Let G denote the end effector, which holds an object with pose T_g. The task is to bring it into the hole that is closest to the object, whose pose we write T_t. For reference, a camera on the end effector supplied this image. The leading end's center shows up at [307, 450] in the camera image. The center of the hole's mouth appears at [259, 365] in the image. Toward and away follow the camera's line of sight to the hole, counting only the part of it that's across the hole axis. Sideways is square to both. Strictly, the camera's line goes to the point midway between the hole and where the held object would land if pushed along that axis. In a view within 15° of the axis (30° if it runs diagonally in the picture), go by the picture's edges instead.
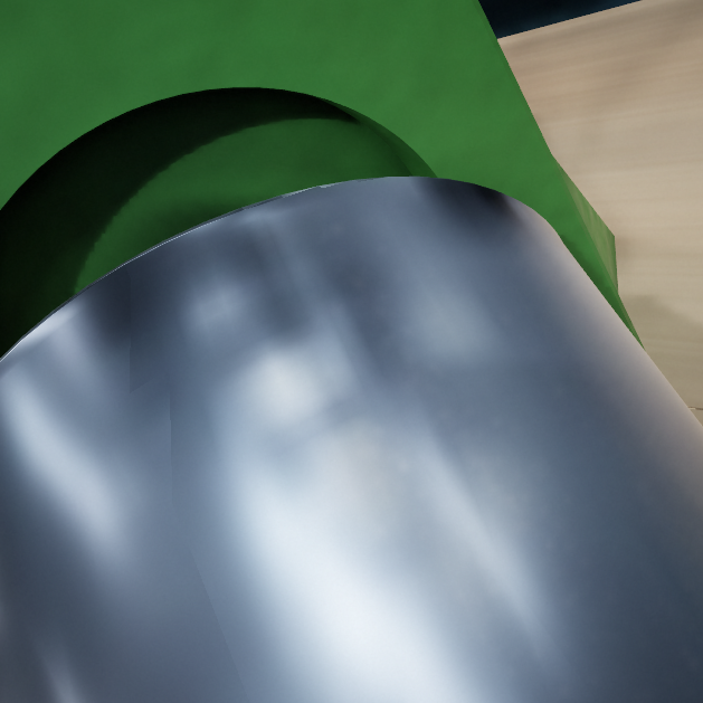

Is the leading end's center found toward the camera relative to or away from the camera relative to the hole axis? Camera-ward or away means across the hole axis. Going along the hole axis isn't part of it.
away
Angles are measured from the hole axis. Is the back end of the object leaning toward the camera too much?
No
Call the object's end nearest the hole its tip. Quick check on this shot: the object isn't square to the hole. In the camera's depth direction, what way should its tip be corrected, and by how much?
Away from the camera, 19°
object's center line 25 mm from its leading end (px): [408, 656]
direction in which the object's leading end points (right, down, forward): [-0.44, -0.69, 0.57]
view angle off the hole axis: 33°
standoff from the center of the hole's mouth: 20 mm
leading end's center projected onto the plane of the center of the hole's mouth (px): [260, 370]
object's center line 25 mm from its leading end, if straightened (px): [405, 619]
